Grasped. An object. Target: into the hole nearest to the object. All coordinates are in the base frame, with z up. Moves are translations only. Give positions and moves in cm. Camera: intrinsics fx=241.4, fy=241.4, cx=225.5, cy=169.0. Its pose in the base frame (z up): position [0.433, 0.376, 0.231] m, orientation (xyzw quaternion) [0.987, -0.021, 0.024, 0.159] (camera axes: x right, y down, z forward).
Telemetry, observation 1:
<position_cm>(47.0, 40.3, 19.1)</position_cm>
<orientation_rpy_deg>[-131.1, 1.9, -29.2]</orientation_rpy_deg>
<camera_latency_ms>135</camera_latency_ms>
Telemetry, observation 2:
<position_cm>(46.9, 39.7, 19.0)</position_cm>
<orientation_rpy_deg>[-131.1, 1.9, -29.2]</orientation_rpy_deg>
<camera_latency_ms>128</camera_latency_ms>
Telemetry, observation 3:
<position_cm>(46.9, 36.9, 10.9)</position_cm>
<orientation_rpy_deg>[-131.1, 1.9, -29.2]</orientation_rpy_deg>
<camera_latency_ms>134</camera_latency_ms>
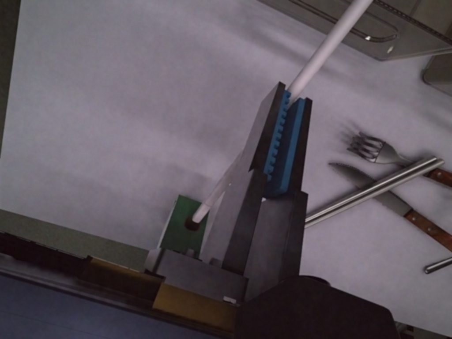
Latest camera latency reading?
134 ms
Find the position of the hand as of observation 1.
(47.0, 40.3, 19.1)
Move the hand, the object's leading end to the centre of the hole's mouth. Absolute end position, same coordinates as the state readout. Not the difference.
(46.6, 36.7, 11.3)
